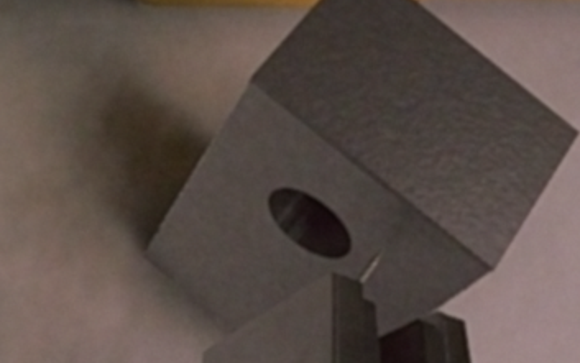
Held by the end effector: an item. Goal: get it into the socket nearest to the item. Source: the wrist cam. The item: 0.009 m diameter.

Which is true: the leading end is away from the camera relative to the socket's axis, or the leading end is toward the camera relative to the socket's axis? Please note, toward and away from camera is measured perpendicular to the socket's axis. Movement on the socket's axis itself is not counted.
Toward
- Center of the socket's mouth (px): (309, 224)
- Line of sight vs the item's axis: 63 degrees
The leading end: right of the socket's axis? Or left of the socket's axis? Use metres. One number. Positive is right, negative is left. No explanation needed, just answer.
0.0094
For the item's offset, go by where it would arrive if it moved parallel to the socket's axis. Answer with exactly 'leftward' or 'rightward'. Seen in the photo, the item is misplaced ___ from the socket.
rightward
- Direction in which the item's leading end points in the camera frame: [0.55, -0.70, 0.45]
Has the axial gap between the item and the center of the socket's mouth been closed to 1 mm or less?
Yes
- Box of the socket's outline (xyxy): [267, 187, 351, 259]
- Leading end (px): (383, 248)
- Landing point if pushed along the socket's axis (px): (385, 245)
